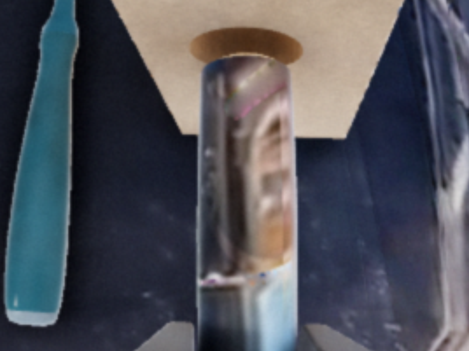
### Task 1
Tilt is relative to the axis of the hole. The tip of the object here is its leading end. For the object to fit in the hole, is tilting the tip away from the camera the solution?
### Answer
No

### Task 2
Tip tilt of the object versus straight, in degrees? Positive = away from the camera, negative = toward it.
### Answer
+6.0°

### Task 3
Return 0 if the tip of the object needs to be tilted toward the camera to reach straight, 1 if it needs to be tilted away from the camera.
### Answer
0

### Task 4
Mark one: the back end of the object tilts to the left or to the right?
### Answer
right

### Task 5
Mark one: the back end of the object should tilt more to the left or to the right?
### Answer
left
